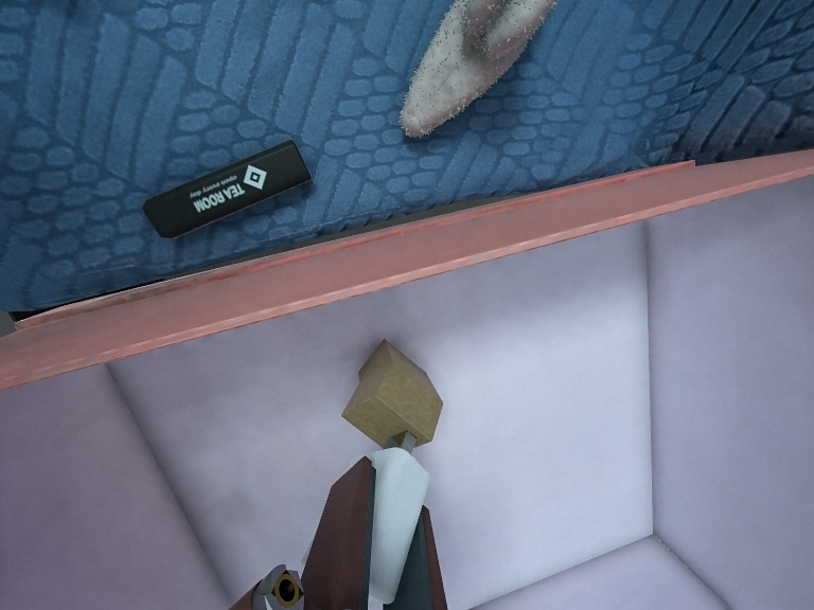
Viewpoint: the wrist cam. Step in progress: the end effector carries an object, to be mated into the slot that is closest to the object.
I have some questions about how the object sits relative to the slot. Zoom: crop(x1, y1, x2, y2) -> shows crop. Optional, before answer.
crop(340, 410, 460, 530)
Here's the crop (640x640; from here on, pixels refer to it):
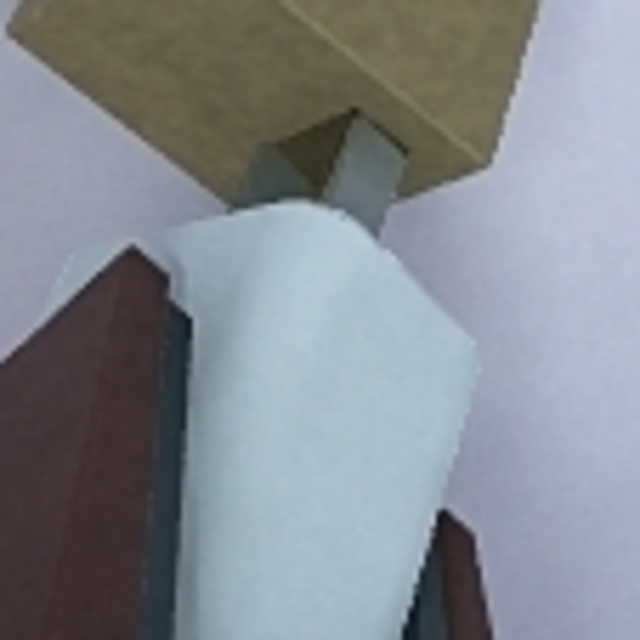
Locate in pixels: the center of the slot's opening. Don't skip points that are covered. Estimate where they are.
(336, 150)
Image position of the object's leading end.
(331, 150)
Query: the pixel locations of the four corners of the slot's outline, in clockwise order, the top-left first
(263, 147), (355, 106), (413, 152), (318, 190)
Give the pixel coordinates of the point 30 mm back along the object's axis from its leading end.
(204, 464)
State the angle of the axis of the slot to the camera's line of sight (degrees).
61°
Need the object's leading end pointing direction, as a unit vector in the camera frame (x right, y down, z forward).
[0.33, -0.53, 0.78]
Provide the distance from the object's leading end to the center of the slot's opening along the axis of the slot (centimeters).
0.1 cm
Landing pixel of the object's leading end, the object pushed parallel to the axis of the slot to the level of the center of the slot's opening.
(336, 138)
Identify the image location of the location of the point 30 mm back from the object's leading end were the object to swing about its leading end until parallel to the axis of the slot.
(208, 473)
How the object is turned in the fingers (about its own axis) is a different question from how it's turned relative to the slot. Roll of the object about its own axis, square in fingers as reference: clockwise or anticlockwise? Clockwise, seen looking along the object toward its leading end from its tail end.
Clockwise
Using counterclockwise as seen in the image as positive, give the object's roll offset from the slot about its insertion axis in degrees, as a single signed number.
-9
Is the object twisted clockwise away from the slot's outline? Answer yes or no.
Yes
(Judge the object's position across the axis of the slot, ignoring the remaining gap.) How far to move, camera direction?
2 mm away from the camera.
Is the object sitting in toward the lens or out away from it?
in
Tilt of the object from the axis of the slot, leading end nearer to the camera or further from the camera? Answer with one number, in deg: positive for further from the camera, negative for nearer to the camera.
3
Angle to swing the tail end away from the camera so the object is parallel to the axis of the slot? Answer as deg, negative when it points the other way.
3
